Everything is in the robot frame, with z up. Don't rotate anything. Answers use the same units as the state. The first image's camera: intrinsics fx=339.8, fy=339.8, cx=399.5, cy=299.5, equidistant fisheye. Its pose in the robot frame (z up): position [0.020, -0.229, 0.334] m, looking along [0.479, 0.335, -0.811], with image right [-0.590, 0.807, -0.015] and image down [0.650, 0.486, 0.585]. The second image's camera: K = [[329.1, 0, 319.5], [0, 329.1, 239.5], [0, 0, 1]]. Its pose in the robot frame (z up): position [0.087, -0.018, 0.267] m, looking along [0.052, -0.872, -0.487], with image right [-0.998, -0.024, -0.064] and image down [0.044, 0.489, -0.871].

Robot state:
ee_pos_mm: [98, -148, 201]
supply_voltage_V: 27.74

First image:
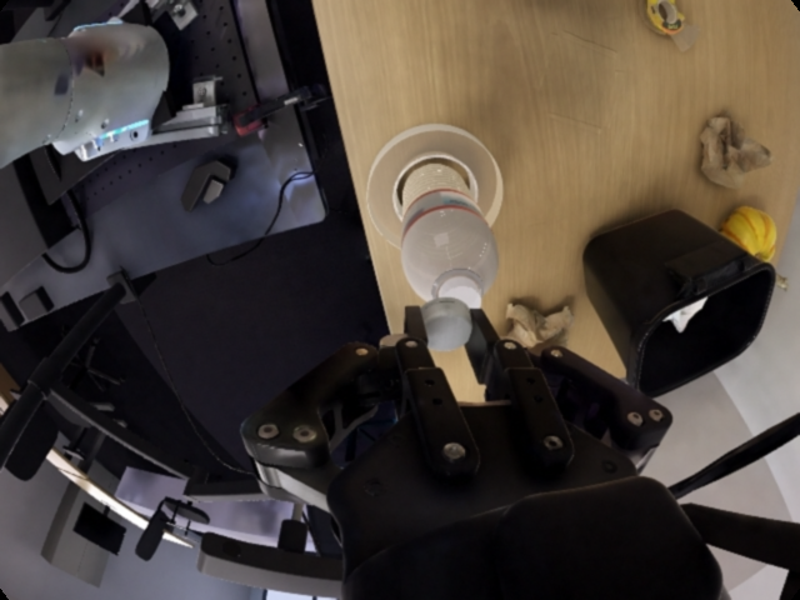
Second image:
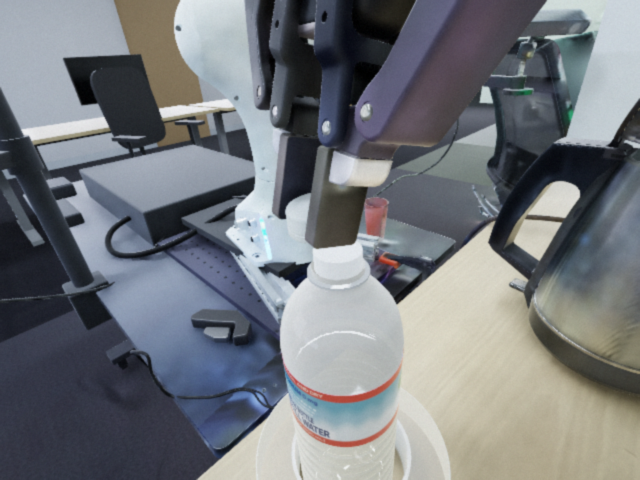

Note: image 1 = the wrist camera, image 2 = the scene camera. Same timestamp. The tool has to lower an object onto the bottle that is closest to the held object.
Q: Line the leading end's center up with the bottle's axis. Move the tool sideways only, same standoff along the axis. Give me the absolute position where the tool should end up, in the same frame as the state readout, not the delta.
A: [90, -142, 201]

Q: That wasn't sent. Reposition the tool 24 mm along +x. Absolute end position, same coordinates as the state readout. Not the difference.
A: [122, -148, 201]
